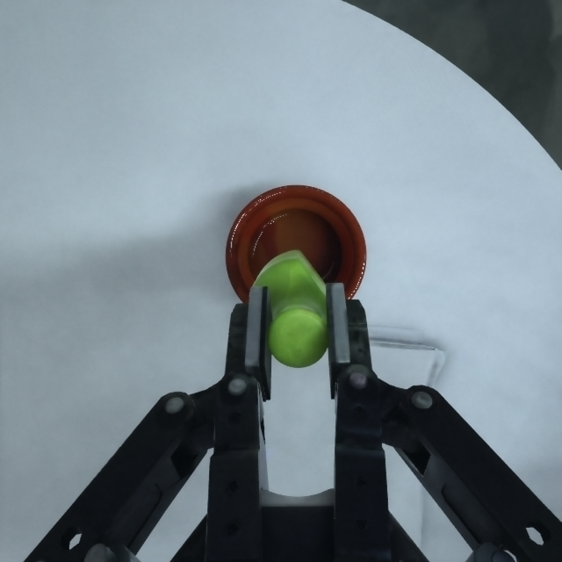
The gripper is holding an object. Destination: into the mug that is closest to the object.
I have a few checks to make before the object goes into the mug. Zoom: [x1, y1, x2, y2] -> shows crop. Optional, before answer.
[130, 150, 400, 420]
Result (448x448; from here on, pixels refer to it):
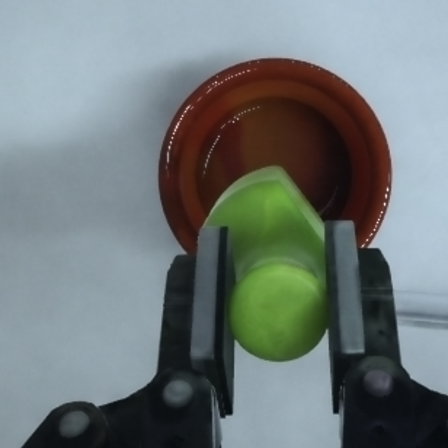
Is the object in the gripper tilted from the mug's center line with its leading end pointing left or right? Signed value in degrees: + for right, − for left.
1
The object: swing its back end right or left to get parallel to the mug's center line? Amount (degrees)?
Right, 1°
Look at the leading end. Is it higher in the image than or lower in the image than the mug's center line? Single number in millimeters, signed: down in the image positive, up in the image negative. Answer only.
12
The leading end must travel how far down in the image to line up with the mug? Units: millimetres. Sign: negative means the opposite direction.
-12
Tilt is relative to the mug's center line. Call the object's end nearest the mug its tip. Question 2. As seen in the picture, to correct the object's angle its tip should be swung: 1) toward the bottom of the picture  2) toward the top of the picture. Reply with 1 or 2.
1
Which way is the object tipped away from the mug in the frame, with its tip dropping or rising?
rising
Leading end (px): (277, 210)
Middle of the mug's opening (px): (274, 176)
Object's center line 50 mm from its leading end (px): (277, 240)
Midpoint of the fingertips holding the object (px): (275, 254)
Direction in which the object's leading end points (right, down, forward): [0.04, -0.18, 0.98]
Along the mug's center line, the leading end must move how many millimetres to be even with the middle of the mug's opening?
Hard to tell when looking along the axis: about 7 to 37 mm. A side view would help.
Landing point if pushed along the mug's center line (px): (276, 208)
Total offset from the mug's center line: 12 mm
